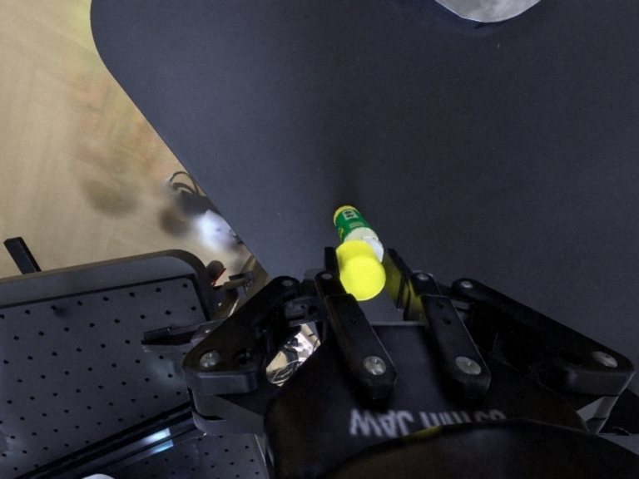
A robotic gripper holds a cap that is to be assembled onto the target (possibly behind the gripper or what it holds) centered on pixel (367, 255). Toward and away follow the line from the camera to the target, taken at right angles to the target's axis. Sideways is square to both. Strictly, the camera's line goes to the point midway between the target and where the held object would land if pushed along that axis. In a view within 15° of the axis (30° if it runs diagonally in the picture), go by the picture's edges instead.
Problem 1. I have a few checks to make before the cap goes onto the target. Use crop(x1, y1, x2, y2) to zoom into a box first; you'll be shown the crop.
crop(280, 200, 410, 330)
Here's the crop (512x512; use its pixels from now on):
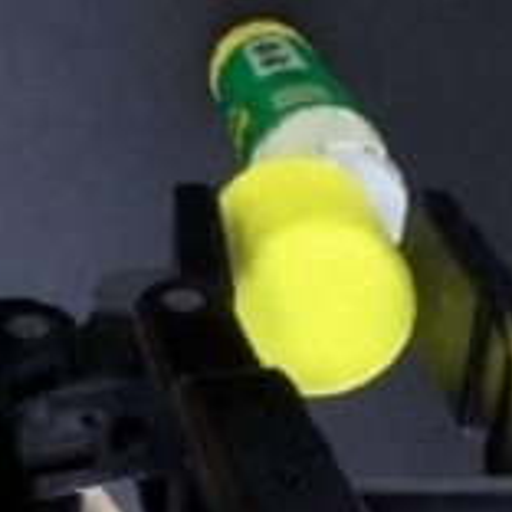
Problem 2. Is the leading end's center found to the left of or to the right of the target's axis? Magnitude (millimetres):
10.3 mm left
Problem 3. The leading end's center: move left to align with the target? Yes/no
No
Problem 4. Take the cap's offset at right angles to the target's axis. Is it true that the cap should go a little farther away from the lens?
Yes
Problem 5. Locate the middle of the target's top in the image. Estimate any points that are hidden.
(344, 218)
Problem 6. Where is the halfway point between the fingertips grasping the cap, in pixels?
(304, 238)
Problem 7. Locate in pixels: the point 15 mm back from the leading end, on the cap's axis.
(305, 273)
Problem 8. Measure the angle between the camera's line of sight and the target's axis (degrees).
26.5
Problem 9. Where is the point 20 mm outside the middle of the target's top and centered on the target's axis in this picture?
(370, 263)
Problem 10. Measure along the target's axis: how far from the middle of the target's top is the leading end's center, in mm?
10.0 mm
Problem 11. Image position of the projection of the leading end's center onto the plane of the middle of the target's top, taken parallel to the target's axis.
(282, 214)
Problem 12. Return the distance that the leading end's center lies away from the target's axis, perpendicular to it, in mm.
12.1
